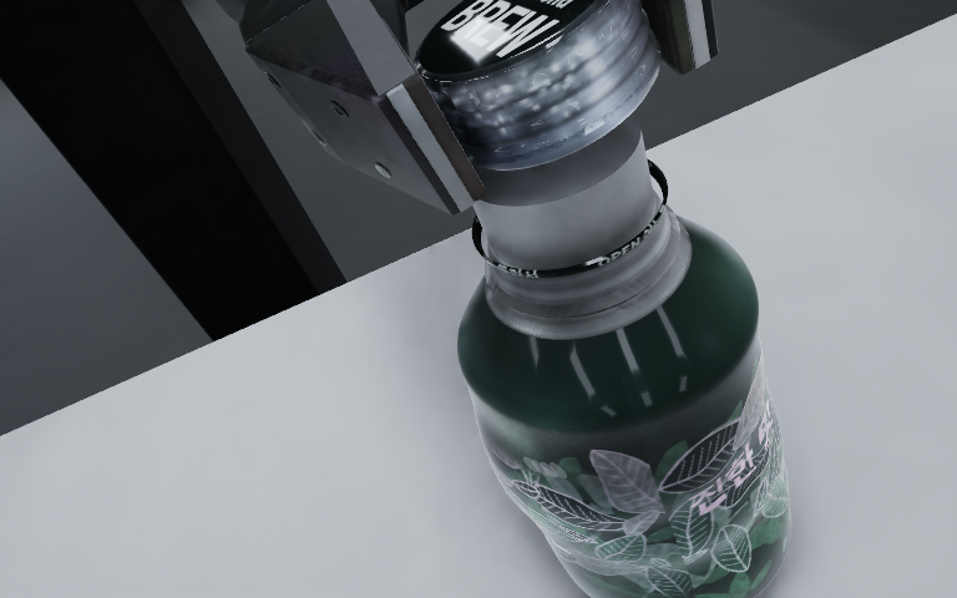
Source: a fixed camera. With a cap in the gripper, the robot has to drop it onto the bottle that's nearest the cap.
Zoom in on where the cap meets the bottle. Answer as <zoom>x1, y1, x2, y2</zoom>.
<zoom>350, 0, 690, 340</zoom>
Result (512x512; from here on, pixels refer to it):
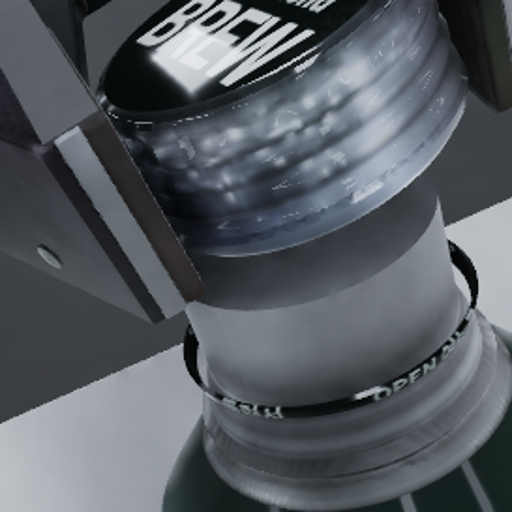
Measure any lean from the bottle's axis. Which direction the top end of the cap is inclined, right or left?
It is inclined to the left.
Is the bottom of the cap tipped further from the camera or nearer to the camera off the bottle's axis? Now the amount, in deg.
1 degree further
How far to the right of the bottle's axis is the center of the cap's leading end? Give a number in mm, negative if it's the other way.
3.3
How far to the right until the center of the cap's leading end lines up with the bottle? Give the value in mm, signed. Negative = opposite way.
-3.3
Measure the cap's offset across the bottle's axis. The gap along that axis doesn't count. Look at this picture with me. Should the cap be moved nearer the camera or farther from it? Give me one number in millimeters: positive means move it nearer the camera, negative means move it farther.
-1.3 mm
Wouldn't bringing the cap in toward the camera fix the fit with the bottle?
No
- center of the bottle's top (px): (298, 225)
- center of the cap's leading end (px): (307, 154)
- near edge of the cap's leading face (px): (334, 238)
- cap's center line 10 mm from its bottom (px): (273, 79)
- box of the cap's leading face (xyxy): [162, 56, 471, 264]
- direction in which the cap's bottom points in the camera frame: [0.44, 0.66, 0.61]
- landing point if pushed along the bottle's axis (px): (326, 222)
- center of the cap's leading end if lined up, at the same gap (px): (278, 158)
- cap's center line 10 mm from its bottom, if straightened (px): (285, 73)
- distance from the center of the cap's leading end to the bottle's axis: 3.6 mm
